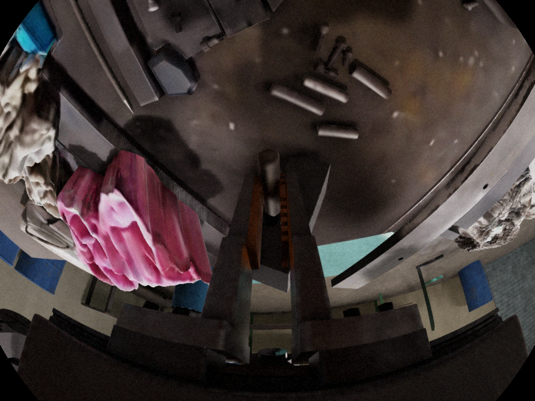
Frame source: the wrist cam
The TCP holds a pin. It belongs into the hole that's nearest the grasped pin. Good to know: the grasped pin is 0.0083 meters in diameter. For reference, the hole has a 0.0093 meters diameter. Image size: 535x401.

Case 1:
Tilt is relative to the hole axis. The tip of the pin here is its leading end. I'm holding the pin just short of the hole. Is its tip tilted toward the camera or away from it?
Away from the camera.

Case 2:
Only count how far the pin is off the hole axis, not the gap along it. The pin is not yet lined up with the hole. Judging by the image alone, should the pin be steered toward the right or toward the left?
Toward the left

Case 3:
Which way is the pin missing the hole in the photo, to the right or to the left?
It's missing it to the right.

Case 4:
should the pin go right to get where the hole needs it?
no
